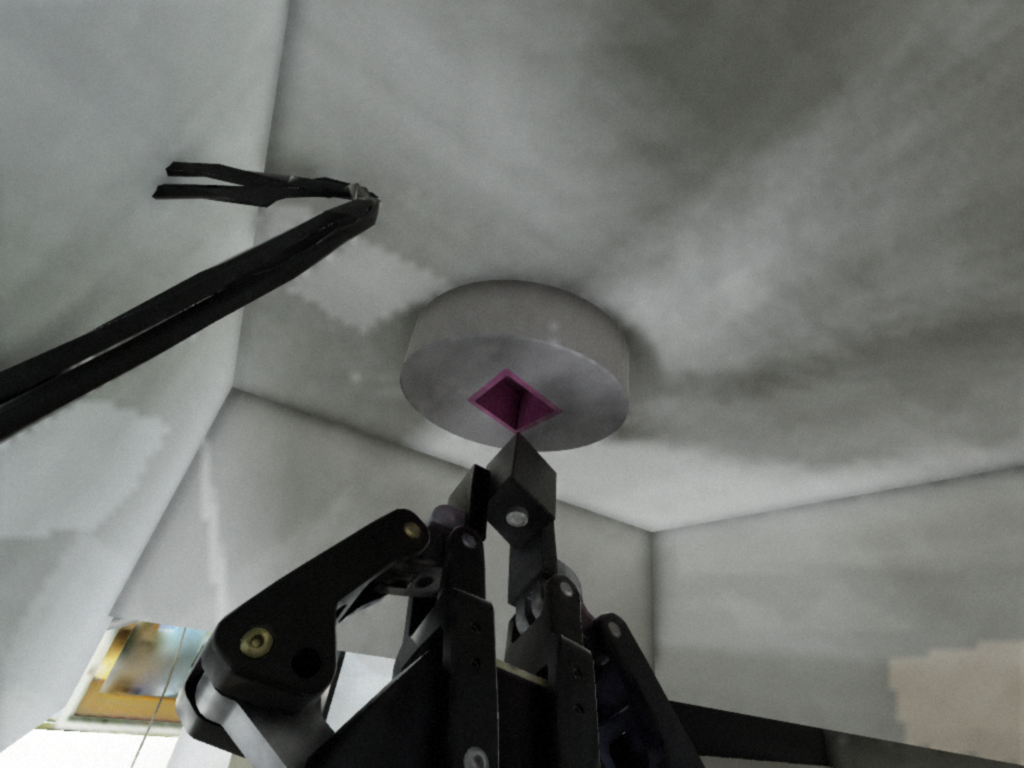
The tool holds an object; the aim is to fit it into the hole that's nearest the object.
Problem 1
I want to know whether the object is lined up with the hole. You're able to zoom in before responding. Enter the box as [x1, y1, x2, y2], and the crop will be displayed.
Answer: [430, 310, 690, 570]
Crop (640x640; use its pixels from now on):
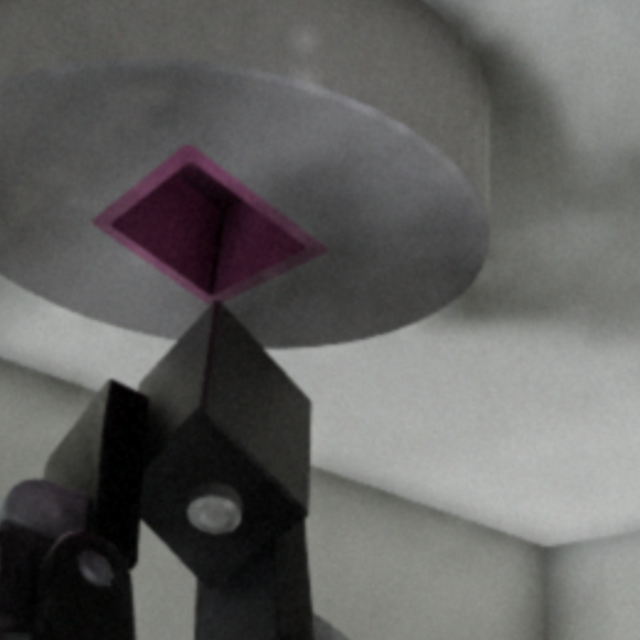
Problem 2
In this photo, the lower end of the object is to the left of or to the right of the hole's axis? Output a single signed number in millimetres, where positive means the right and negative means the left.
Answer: 7
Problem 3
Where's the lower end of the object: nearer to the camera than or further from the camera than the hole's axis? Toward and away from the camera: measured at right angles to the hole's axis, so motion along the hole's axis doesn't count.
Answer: further
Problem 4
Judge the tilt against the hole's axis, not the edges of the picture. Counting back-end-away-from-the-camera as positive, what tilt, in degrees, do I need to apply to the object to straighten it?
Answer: 26 degrees
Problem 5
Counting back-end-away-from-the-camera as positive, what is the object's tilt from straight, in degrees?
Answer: -26 degrees
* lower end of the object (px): (220, 391)
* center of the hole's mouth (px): (201, 235)
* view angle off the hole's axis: 62 degrees
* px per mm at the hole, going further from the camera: 3.1
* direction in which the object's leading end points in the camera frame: [0.10, -0.53, 0.84]
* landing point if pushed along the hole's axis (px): (231, 308)
